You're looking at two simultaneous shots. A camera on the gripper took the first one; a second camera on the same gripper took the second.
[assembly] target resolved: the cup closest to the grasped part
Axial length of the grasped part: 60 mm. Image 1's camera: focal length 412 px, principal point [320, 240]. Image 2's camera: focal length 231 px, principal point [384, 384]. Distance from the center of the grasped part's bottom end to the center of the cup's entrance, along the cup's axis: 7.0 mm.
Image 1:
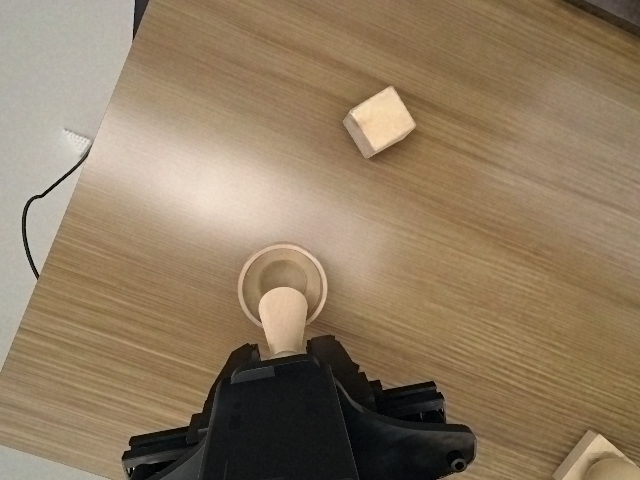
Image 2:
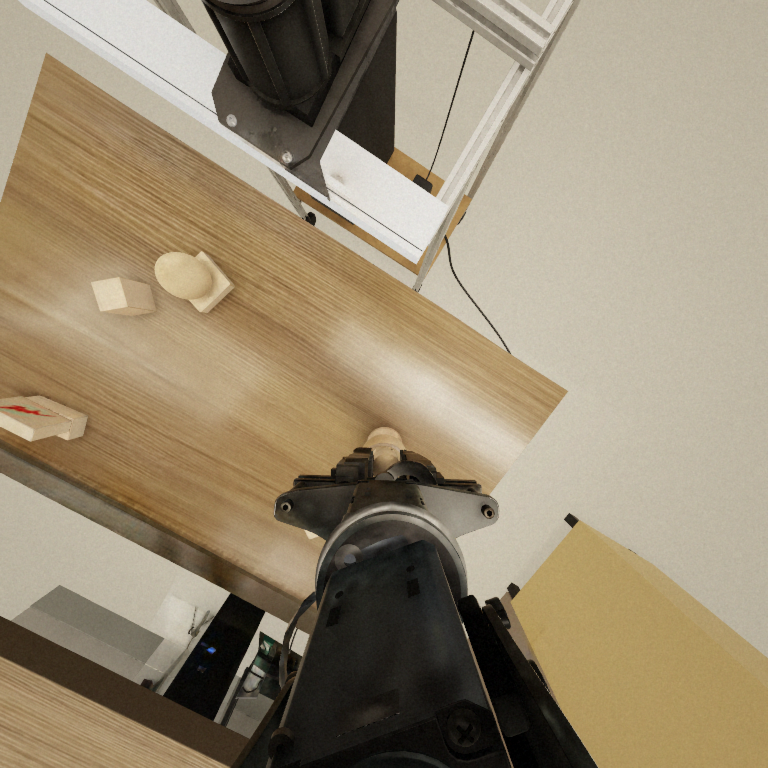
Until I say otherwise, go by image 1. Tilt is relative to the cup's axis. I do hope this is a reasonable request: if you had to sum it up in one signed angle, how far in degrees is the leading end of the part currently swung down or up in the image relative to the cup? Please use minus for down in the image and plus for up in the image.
+22.7°

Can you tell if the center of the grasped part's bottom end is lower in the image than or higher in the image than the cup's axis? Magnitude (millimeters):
8.9 mm lower
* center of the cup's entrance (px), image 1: [283, 288]
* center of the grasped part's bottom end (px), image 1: [283, 307]
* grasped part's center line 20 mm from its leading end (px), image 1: [284, 331]
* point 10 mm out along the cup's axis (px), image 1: [283, 291]
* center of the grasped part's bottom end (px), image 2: [384, 462]
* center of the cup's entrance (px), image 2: [383, 467]
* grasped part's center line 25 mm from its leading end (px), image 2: [385, 464]
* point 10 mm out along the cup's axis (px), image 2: [383, 472]
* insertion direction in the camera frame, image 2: [0.03, -0.15, 0.99]
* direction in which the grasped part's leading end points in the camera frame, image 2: [-0.02, 0.24, 0.97]
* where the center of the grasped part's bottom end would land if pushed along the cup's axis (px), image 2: [385, 458]
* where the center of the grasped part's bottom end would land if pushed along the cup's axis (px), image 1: [283, 305]
